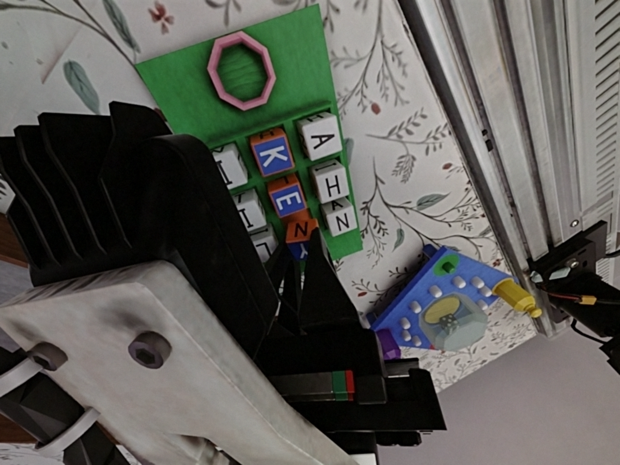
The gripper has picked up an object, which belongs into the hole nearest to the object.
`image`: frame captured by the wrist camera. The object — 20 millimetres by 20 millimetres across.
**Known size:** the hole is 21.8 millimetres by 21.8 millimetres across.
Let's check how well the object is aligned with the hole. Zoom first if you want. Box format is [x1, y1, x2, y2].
[260, 170, 360, 270]
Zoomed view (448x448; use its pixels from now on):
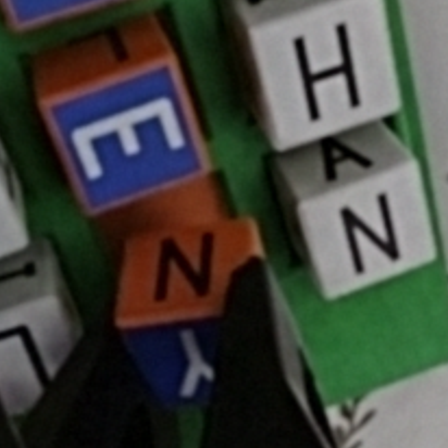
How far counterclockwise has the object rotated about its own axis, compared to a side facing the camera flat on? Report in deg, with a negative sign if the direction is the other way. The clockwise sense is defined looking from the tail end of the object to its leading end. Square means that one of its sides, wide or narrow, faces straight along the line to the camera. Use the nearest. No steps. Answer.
+17
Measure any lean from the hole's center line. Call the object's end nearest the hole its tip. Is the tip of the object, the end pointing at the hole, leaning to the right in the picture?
Yes
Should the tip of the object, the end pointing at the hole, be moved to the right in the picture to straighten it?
No
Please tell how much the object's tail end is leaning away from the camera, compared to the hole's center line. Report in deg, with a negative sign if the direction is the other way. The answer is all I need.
+5
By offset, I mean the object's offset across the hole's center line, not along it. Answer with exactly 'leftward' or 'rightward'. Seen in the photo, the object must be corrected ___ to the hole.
leftward
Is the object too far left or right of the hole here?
right
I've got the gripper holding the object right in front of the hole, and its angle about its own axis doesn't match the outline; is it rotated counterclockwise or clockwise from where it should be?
It's rotated 2° clockwise from where it should be.
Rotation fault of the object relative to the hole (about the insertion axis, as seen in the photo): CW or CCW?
CW
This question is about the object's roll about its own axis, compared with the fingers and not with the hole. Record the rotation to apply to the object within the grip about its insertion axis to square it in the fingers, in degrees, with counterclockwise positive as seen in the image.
+8°
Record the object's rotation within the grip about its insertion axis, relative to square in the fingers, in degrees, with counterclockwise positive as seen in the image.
-8°
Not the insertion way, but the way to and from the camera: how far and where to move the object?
3 mm farther from the camera
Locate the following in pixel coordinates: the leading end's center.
(204, 269)
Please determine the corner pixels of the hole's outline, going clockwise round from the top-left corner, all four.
(86, 219), (221, 170), (256, 281), (132, 327)
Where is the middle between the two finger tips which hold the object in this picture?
(198, 310)
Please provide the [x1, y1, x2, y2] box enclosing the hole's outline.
[86, 170, 256, 327]
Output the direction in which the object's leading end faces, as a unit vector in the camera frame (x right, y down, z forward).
[0.04, -0.68, 0.73]
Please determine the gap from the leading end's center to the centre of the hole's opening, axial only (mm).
13
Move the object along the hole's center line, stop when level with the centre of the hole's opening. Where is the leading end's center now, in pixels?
(188, 230)
